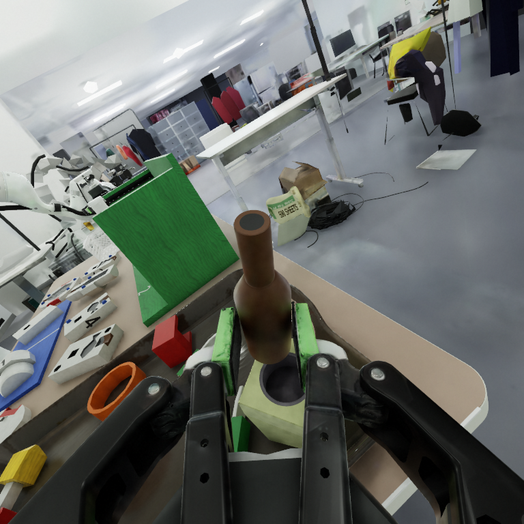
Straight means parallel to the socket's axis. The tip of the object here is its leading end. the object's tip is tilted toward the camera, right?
no
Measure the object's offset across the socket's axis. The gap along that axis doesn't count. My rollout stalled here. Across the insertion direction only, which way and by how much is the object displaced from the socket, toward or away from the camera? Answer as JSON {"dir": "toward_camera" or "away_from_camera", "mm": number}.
{"dir": "away_from_camera", "mm": 14.9}
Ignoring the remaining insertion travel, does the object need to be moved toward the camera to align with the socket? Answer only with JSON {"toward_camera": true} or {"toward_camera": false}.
{"toward_camera": true}
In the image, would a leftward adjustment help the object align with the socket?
No
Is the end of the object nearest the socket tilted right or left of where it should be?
left
